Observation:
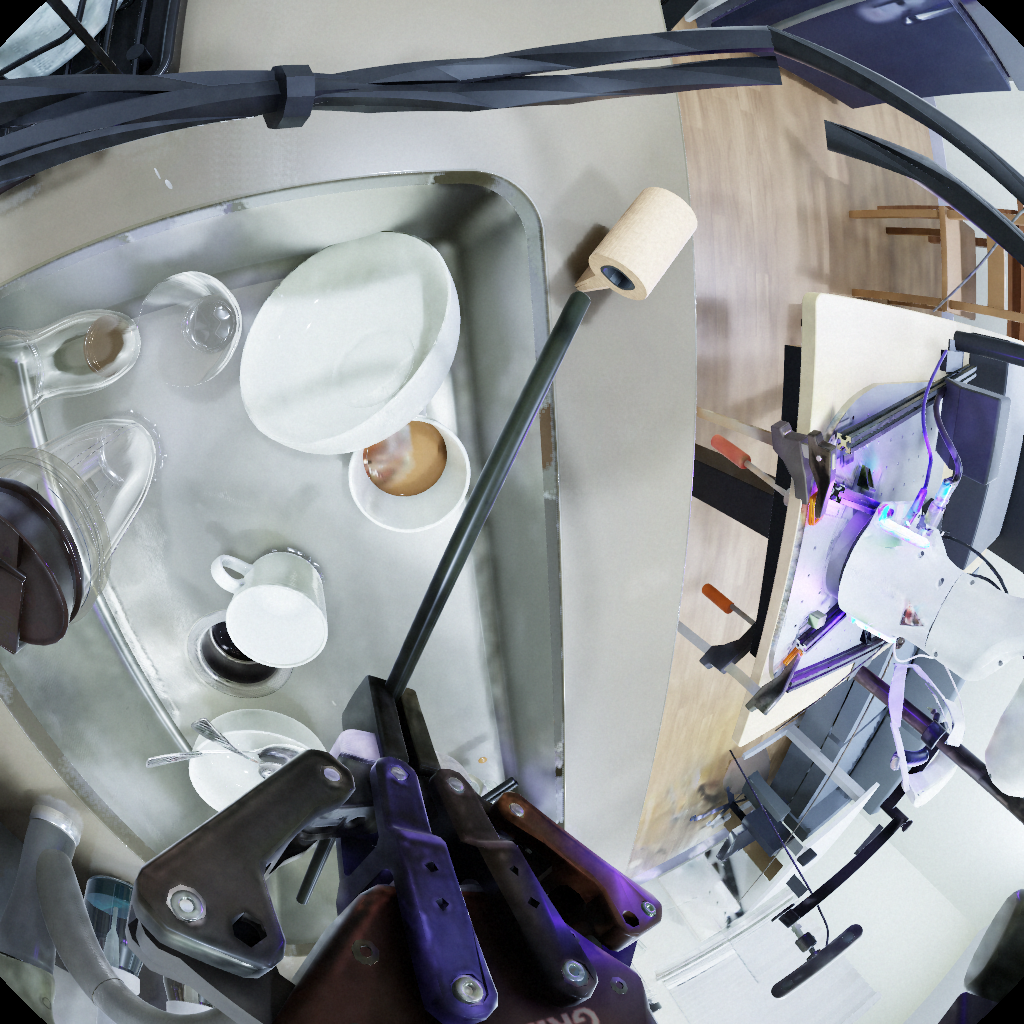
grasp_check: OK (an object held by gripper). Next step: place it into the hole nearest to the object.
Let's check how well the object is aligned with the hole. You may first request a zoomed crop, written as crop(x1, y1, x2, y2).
crop(520, 200, 660, 340)
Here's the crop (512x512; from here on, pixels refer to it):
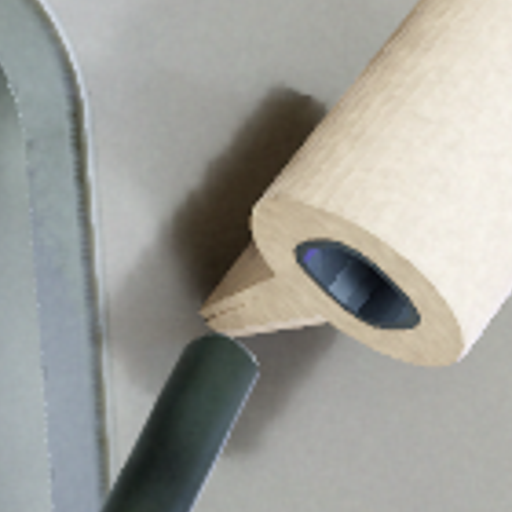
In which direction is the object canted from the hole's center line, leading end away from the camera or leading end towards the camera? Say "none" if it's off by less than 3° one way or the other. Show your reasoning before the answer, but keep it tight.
If it were straight, the object would be seen about 70° from end-on
It's seen about 51° from end-on
Its rear end leans 70 - 51 = 19° towards the camera, so its leading end points away from the camera
Answer: Away
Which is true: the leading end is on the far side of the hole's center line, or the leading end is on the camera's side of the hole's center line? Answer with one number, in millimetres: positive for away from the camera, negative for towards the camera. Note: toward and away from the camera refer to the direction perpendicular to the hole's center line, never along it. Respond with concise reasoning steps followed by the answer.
Leading end at (224, 353), hole at (356, 285)
Gap along the axis ≈ 18.2 mm
Pushed straight in, it lands at (316, 232)
Its miss has a component of 19.1 px towards the camera
Scale that way ≈ 3.56 px/mm
Offset = 19.1 / 3.56 = 5.4 mm
Answer: -5.4
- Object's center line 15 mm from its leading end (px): (174, 453)
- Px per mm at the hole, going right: 9.0
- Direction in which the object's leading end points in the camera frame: [0.41, -0.89, 0.21]
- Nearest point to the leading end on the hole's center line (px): (268, 404)
